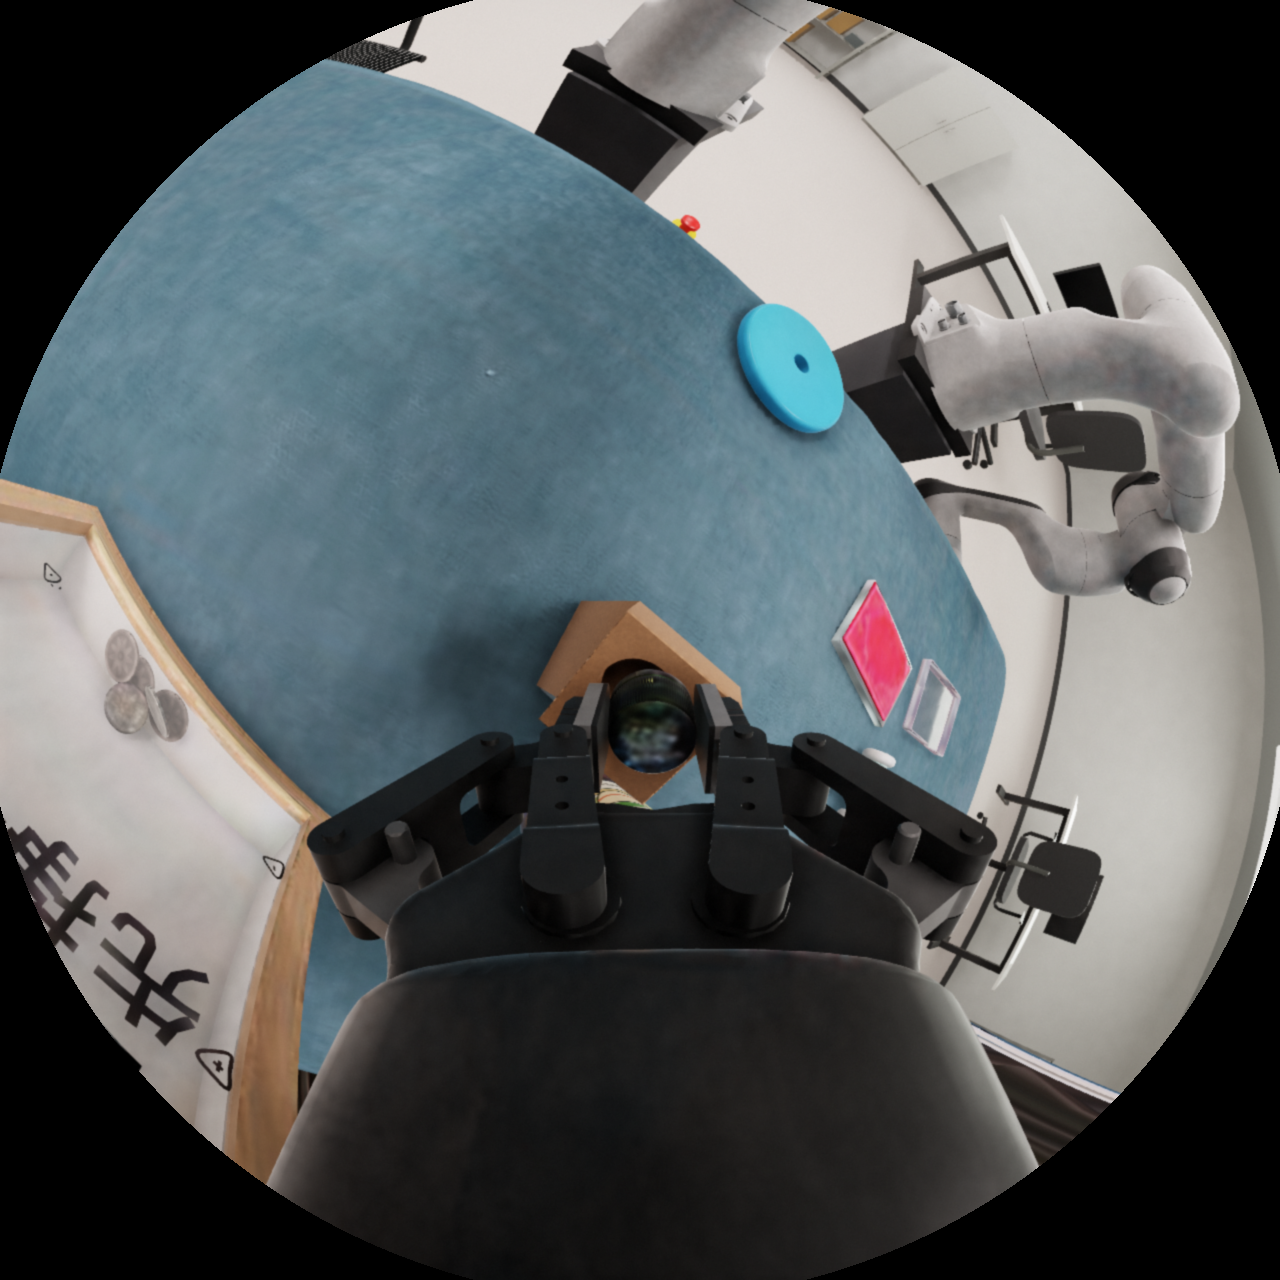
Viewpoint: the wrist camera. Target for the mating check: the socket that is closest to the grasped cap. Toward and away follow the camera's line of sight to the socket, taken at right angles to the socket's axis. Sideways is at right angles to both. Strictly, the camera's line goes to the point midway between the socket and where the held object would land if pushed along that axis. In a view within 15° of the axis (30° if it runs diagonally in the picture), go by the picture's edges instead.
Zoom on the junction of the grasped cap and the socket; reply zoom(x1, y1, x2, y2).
zoom(560, 630, 760, 830)
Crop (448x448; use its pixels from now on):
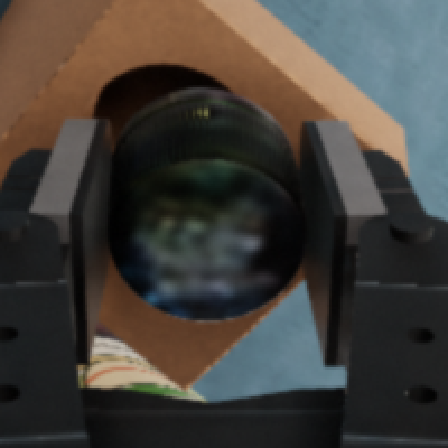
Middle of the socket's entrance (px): (169, 163)
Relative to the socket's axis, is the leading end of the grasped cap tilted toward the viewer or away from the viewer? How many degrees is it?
Toward, 7 degrees
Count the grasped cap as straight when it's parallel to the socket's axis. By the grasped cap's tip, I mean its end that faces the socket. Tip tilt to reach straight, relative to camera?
7° away from the camera.
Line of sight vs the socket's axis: 23 degrees
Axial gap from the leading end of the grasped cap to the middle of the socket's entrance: 6.9 mm
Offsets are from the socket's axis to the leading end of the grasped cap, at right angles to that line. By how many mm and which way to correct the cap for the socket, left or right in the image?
5.5 mm left
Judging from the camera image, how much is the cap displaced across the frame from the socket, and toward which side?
5.5 mm toward the right
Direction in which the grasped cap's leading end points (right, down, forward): [-0.01, -0.42, 0.91]
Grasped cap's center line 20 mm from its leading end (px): (208, 244)
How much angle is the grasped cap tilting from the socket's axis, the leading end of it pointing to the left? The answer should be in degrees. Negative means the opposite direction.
14
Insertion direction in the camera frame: [0.17, -0.21, 0.96]
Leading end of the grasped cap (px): (203, 169)
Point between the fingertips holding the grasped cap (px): (205, 194)
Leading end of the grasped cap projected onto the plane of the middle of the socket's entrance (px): (210, 155)
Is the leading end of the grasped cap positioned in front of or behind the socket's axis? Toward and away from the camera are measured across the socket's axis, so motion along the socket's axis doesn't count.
In front
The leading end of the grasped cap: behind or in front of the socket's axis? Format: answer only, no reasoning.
In front
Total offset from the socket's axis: 7.2 mm
